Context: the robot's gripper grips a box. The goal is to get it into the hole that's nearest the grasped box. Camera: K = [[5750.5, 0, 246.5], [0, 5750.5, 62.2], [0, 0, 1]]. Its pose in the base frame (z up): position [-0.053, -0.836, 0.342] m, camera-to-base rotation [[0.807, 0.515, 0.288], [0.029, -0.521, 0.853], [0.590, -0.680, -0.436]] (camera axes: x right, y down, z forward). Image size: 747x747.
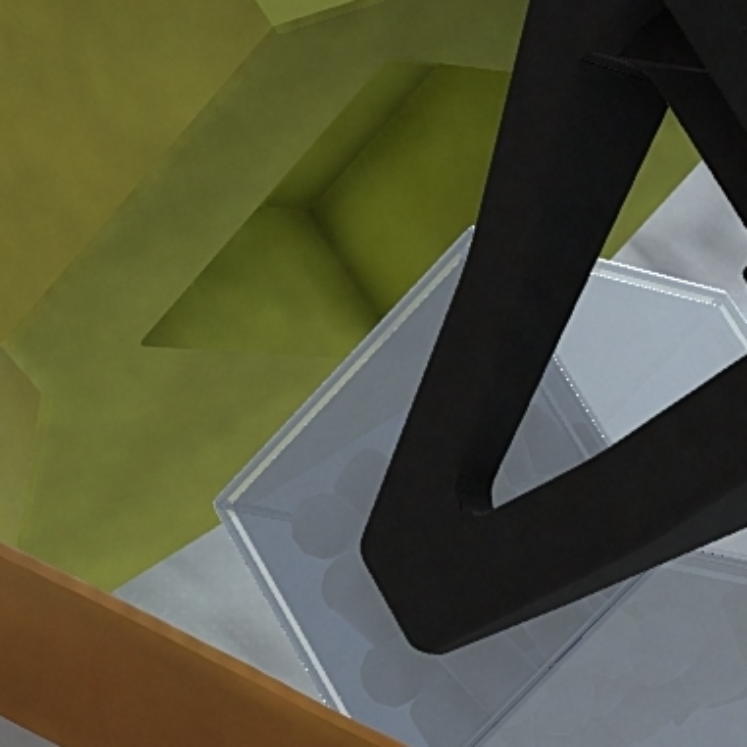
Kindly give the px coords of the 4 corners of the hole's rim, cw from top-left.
[388, 57], [655, 89], [408, 362], [136, 346]
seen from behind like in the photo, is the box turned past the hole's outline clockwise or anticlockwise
clockwise
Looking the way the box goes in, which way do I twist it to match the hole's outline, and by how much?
Counterclockwise, 4°
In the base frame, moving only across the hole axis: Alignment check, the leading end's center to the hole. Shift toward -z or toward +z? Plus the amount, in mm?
+z, 3.5 mm
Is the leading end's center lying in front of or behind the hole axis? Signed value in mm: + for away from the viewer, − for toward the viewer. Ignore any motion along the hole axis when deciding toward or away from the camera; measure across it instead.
0.0
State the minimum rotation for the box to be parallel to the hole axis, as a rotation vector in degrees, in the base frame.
[1, 1, 5]
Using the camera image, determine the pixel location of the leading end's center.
[470, 393]
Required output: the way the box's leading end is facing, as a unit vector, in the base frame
[-0.54, 0.84, -0.02]
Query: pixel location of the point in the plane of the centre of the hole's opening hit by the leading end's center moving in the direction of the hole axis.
[367, 237]
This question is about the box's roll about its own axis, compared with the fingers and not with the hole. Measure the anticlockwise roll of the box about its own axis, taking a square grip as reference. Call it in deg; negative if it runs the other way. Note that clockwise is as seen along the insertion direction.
1
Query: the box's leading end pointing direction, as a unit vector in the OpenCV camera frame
[-0.43, -0.70, 0.57]
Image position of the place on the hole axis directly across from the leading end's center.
[501, 372]
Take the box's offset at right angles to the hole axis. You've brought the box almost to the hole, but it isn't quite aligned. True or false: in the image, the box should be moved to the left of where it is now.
False
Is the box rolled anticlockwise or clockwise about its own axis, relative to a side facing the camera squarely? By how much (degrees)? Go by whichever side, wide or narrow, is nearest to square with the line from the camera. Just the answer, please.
anticlockwise, 28 deg
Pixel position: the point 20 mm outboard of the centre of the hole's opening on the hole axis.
[492, 358]
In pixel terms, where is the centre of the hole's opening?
[399, 216]
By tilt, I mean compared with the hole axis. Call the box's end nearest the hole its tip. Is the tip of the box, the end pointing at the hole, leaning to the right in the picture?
Yes
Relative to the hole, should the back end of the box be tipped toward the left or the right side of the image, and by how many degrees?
Toward the right side, 2 degrees
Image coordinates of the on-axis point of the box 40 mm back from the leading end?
[648, 686]
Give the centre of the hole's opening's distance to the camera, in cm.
61.1 cm
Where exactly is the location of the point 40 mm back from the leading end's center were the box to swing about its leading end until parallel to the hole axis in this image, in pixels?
[666, 693]
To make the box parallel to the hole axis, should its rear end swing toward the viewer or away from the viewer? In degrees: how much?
away, 5 deg
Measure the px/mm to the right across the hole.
9.4
